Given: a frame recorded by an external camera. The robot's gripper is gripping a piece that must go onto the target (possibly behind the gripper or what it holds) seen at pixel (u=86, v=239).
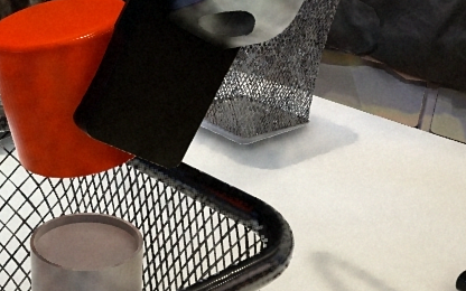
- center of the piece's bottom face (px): [86, 141]
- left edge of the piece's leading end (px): [19, 154]
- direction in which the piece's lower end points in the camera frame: [0.19, 0.85, 0.50]
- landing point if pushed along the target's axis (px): [86, 238]
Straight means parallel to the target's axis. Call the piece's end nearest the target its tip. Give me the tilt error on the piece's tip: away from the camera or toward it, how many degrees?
Away from the camera, 5.0°
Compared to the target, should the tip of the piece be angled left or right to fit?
Left.
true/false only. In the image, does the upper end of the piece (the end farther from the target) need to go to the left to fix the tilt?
false
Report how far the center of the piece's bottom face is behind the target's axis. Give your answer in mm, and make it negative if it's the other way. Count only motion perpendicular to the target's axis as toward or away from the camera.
0.5
